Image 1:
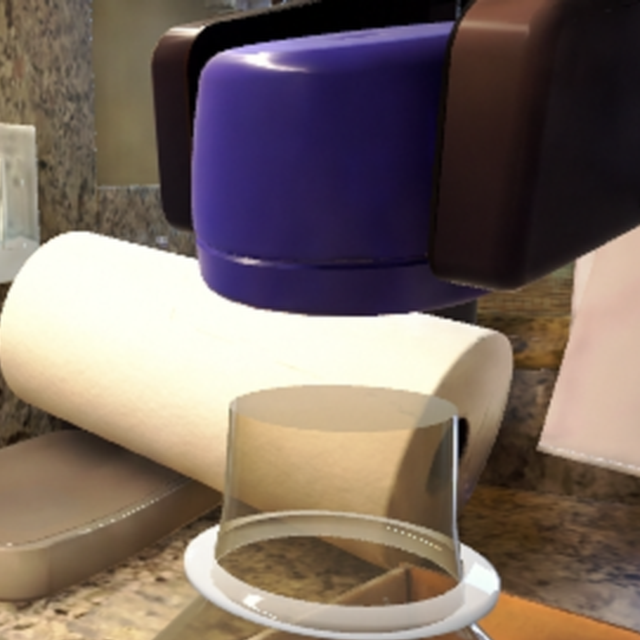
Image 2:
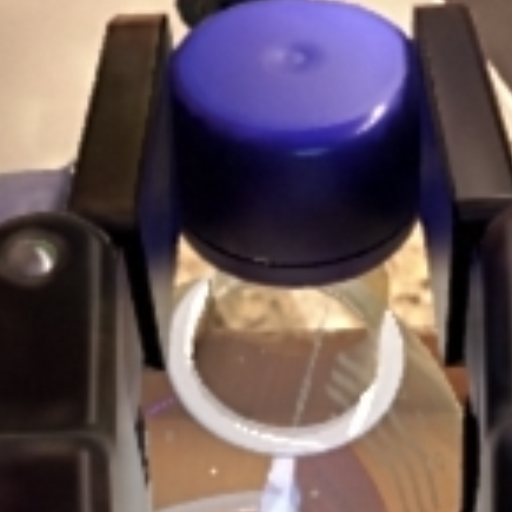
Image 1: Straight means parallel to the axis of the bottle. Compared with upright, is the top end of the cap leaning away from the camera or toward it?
toward
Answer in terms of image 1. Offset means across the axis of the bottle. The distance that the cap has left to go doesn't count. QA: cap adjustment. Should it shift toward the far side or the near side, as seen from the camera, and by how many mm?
Far side, 3 mm
